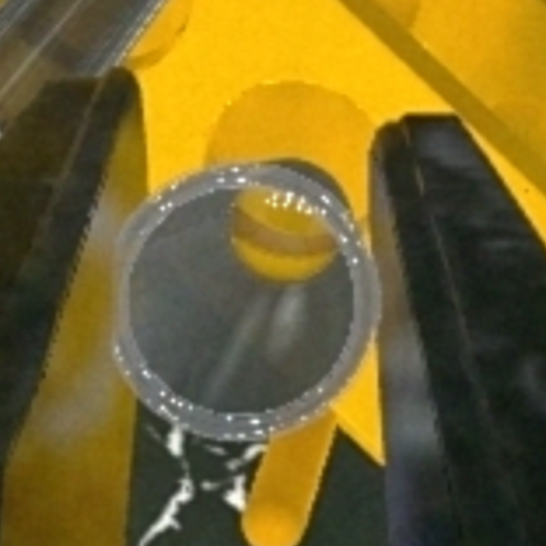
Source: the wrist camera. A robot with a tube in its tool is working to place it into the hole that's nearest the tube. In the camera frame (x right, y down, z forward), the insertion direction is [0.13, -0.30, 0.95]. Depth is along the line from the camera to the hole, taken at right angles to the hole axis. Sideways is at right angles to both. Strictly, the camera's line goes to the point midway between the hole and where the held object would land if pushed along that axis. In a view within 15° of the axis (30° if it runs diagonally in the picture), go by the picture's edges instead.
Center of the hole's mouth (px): (294,170)
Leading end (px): (287,222)
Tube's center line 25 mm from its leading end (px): (283,228)
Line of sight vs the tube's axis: 2°
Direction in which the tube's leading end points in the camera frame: [0.00, 0.03, 1.00]
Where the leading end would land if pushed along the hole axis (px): (292,211)
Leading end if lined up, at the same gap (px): (290,180)

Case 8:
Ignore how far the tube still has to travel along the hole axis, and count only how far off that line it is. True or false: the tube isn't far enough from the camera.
False

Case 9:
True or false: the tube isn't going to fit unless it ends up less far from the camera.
True

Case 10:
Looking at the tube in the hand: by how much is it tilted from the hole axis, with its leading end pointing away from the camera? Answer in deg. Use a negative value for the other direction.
20
